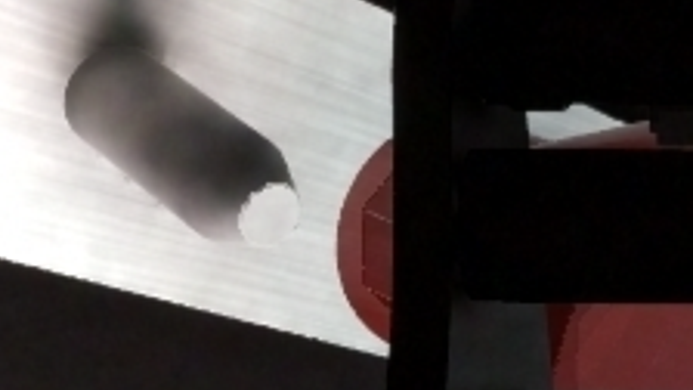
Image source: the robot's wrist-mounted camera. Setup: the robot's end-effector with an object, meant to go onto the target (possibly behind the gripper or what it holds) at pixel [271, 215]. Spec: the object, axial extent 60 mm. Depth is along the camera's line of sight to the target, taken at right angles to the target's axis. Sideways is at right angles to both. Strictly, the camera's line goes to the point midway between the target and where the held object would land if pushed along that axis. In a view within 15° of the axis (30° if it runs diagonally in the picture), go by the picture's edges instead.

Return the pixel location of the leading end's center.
(447, 235)
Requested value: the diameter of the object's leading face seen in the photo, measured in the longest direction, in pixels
246
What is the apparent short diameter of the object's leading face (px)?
210
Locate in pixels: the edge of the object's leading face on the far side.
(529, 295)
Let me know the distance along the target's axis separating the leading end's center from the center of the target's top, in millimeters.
25
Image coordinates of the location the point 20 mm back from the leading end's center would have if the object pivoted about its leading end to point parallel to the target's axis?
(561, 315)
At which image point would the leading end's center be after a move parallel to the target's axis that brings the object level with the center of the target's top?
(322, 148)
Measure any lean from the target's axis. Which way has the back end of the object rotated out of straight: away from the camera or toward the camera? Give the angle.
Toward the camera, 12.8°
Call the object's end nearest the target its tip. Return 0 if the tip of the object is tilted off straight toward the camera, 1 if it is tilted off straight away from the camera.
1
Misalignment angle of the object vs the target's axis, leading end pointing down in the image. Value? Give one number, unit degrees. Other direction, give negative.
5.9
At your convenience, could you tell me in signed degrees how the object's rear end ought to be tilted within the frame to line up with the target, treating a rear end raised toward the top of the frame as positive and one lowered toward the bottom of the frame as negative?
-5.9°
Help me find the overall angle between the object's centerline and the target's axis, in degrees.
14.0
